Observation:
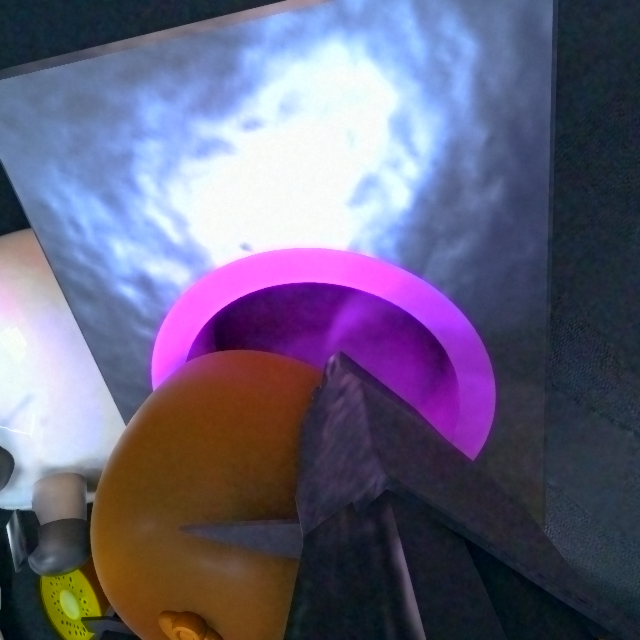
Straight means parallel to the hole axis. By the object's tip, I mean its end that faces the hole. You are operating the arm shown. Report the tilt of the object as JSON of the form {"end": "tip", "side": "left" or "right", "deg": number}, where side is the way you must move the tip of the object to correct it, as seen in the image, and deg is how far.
{"end": "tip", "side": "left", "deg": 7}

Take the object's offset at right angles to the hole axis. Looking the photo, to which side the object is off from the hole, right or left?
Left

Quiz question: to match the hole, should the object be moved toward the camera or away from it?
Toward it

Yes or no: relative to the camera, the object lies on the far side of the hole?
Yes

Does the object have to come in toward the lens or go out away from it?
in
